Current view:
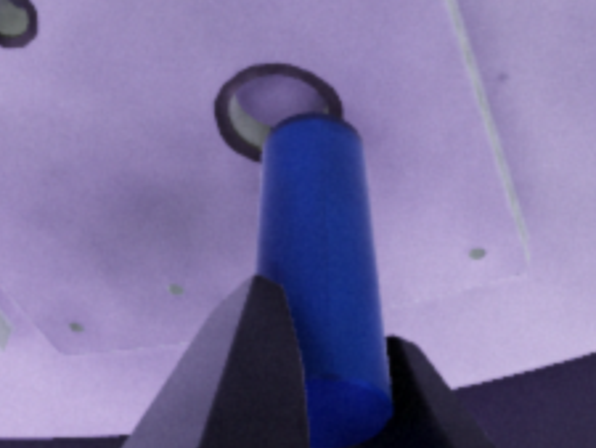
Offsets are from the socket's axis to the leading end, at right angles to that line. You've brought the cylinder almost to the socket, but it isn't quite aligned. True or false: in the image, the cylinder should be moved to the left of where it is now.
True

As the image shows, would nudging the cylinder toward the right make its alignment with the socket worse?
Yes

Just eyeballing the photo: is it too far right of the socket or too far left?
It's too far right.

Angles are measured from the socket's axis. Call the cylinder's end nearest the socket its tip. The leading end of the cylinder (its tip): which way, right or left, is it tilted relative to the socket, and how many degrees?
Left, 2°

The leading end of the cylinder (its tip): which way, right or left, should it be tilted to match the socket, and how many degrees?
Right, 2°

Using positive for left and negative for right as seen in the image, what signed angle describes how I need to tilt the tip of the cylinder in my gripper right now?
-2°

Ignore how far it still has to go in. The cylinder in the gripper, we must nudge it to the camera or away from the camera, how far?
Away from the camera, 2 mm.
